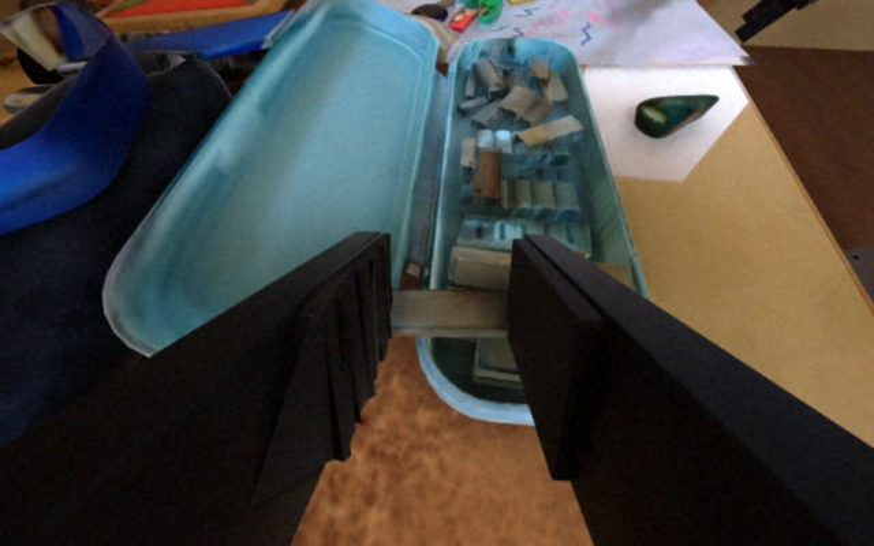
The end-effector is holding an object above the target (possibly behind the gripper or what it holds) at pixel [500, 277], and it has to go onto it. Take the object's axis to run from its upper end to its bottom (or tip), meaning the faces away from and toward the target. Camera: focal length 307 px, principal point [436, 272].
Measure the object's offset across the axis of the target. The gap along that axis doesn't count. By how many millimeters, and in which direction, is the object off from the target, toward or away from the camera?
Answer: 21 mm toward the camera
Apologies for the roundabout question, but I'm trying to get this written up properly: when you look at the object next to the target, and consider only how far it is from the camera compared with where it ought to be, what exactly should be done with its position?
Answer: Move it farther from the camera
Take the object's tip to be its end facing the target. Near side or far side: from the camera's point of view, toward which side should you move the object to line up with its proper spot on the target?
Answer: Far side
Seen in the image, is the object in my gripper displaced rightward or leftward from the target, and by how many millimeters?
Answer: Leftward, 14 mm
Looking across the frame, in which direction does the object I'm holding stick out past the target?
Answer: To the left.
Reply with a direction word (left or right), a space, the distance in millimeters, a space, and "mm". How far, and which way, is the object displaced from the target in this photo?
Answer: left 14 mm
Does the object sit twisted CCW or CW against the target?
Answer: It sits twisted 8.8° CCW.
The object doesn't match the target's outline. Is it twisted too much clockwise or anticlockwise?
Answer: anticlockwise
